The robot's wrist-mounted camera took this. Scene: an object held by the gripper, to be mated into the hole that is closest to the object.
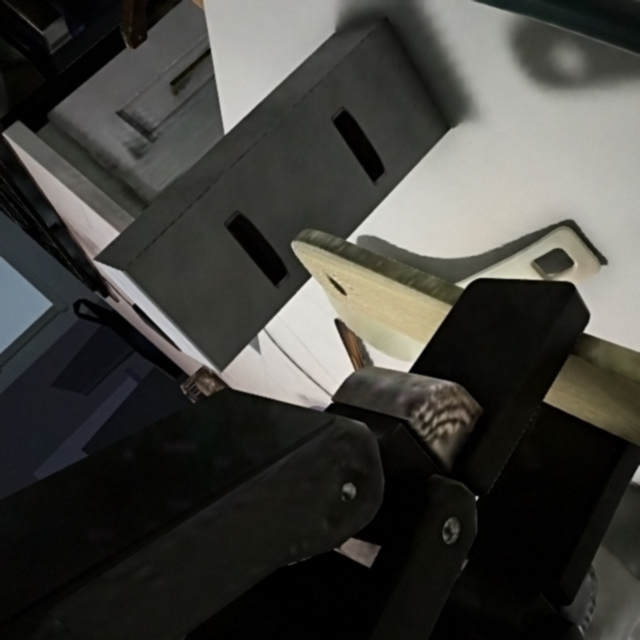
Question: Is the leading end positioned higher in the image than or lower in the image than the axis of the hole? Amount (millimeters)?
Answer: Lower, 0.2 mm
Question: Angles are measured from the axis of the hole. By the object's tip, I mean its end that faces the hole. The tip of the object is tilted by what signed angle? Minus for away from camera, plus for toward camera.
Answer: -3.8°
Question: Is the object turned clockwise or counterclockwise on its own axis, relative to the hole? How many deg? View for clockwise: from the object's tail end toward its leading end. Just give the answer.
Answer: Counterclockwise, 0.3°
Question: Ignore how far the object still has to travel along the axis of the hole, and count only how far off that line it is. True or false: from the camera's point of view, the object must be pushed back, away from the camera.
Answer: False
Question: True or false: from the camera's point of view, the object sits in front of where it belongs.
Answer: False
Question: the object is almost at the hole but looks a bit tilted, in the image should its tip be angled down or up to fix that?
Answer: its tip should be angled down.
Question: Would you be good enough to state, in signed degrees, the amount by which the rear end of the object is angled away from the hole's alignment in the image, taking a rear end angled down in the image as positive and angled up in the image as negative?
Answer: +5.0°
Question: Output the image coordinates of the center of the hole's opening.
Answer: (259, 249)
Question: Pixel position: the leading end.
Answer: (310, 259)
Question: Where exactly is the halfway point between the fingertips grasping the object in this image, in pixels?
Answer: (566, 353)
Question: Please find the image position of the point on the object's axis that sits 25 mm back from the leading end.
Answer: (350, 275)
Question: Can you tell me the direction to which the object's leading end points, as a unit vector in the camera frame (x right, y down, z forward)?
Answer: [-0.44, -0.25, 0.86]
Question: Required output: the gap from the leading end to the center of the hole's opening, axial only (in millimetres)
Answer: 29.6 mm
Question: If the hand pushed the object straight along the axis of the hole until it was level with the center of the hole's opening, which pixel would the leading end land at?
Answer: (266, 251)
